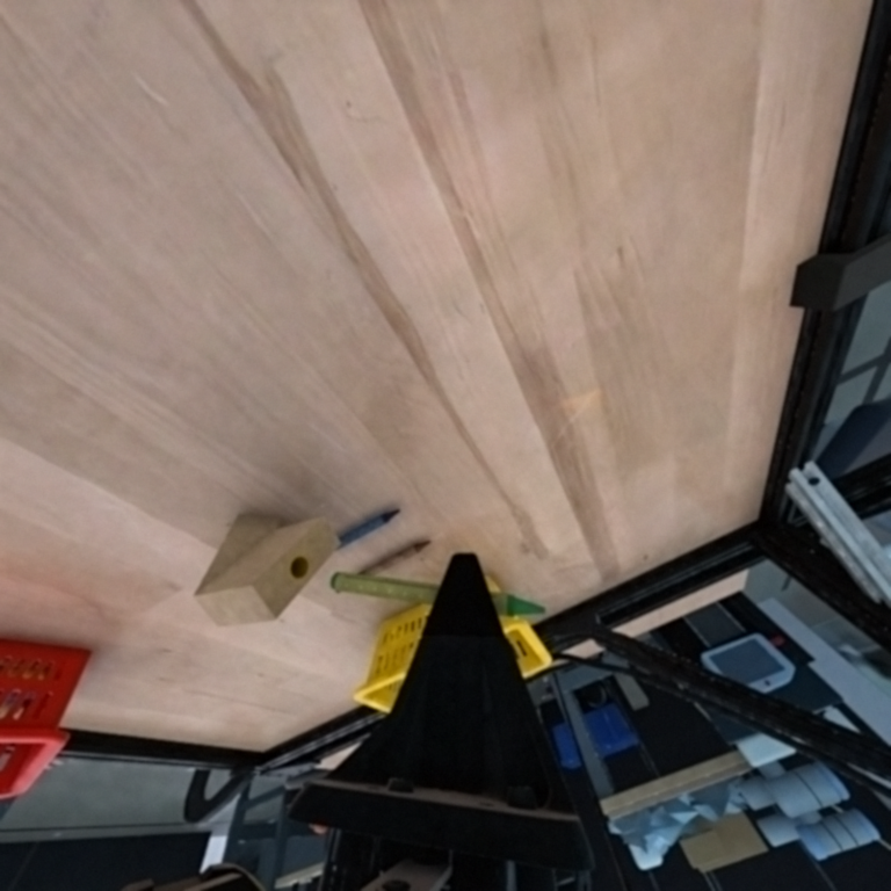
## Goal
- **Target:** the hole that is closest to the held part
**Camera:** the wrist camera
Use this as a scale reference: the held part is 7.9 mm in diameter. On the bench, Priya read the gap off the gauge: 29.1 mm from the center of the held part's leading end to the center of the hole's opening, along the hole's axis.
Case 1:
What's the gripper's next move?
Swing the held part's back end 14 deg up in the image and 9 deg toward the camera, pivoting on its leading end. Shift the held part 8.9 mm up in the image and 4.7 mm away from the camera. Then slide it straight in.
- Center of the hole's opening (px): (299, 567)
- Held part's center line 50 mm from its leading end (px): (438, 595)
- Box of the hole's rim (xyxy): [290, 556, 308, 578]
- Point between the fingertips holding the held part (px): (467, 565)
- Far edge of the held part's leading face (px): (340, 578)
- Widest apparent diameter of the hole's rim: 23 px
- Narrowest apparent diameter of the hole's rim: 18 px
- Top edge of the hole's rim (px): (299, 556)
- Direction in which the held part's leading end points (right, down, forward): [-0.96, 0.02, 0.29]
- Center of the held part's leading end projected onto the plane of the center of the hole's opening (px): (291, 587)
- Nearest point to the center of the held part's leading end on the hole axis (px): (341, 558)
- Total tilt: 17 deg
